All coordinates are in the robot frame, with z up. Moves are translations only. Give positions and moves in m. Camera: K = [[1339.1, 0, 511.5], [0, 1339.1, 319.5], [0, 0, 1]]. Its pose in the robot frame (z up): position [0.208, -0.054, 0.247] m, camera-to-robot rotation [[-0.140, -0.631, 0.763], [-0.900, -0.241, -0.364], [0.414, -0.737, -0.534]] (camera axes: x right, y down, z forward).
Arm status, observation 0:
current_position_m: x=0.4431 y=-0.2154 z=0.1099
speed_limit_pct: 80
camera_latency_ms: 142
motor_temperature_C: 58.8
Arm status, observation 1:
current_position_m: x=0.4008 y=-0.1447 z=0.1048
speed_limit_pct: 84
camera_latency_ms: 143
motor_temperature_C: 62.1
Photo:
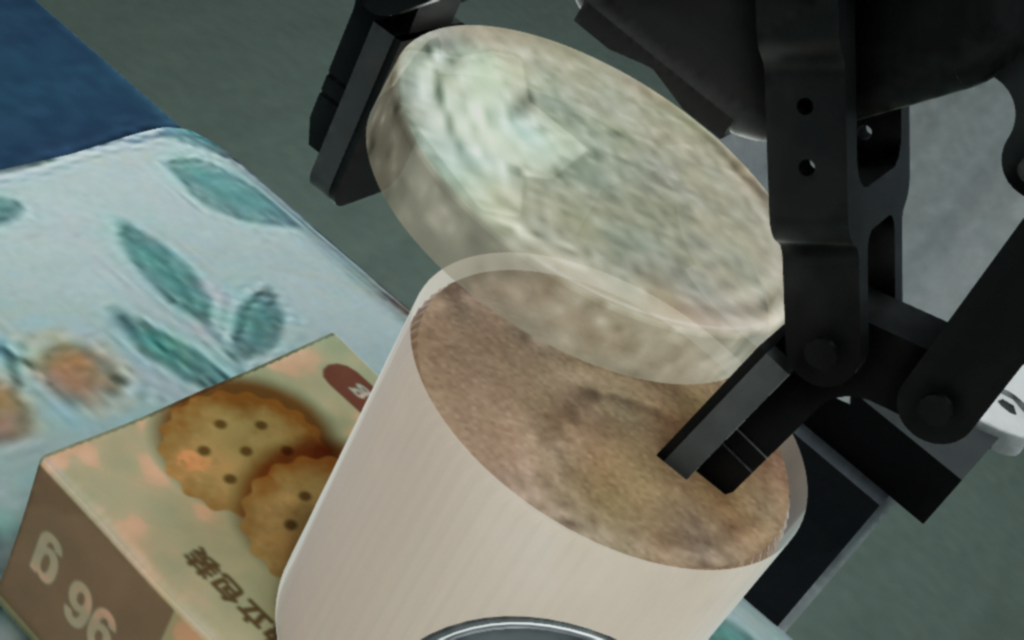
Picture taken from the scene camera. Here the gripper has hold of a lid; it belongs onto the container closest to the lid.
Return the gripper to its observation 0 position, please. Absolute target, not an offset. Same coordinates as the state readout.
x=0.4431 y=-0.2154 z=0.1099
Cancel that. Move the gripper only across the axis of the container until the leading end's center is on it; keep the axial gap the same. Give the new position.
x=0.3774 y=-0.1573 z=0.1048
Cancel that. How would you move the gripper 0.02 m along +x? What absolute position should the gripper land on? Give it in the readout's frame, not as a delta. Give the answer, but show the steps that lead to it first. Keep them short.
Now at x=0.4008 y=-0.1447 z=0.1048
Move by x=0.0200 y=0.0000 z=0.0000
x: 0.4008 + 0.0200 = 0.4208
y: -0.1447 + 0.0000 = -0.1447
z: 0.1048 + 0.0000 = 0.1048
=> x=0.4208 y=-0.1447 z=0.1048
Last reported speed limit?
84%
